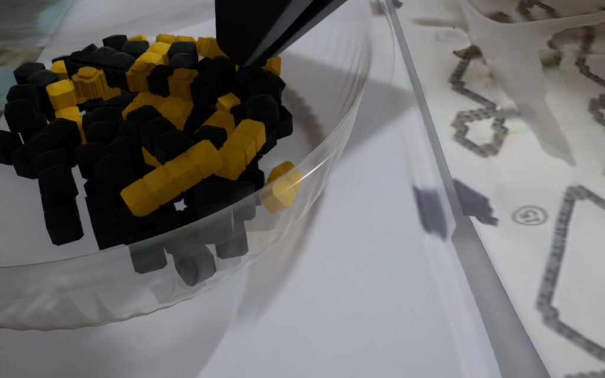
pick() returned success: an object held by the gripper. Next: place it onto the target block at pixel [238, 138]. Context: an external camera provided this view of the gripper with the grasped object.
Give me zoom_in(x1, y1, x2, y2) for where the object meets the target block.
zoom_in(180, 0, 390, 210)
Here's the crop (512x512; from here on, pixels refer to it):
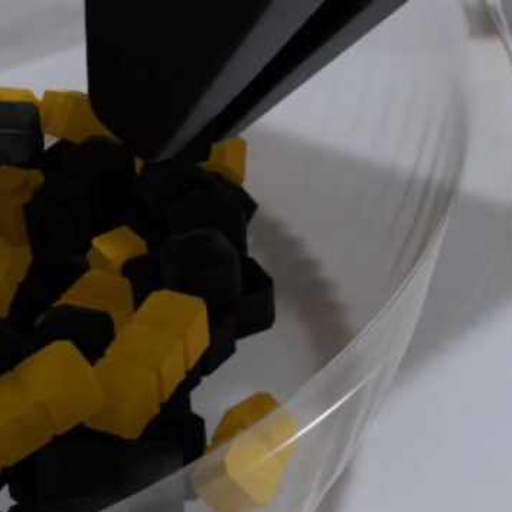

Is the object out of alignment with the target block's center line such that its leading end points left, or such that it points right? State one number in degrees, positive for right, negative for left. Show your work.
Leading end at (166, 151)
10 mm back along its center line: (175, 67)
If it were straight, that would be at (158, 74)
The difference has a component of 17.6 px right
At about 9.03 px/mm, that's 17.6 / 9.03 = 1.9 mm
Its tail end leans asin(1.9 / 10) = 11° that way, so its leading end points left
Answer: -11

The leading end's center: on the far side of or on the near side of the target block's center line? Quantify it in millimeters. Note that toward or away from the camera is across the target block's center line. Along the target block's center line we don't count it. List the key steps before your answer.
Leading end at (166, 151), target block at (142, 338)
Gap along the axis ≈ 19.0 mm
Pushed straight on, it lands at (180, 285)
Its miss has a component of 48.9 px to the far side
Scale that way ≈ 5.06 px/mm
Offset = 48.9 / 5.06 = 9.7 mm
Answer: 9.7 mm to the far side

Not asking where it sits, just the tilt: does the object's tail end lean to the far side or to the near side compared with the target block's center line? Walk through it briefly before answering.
If it were straight, the object would be seen about 58° from end-on
It's seen about 69° from end-on
Its tail end leans 69 - 58 = 11° to the far side, so its leading end points to the near side
Answer: far side
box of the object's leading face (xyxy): [114, 133, 218, 170]
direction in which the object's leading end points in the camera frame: [-0.14, 0.85, 0.51]
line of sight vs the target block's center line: 52°
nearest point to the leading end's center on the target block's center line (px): (126, 203)
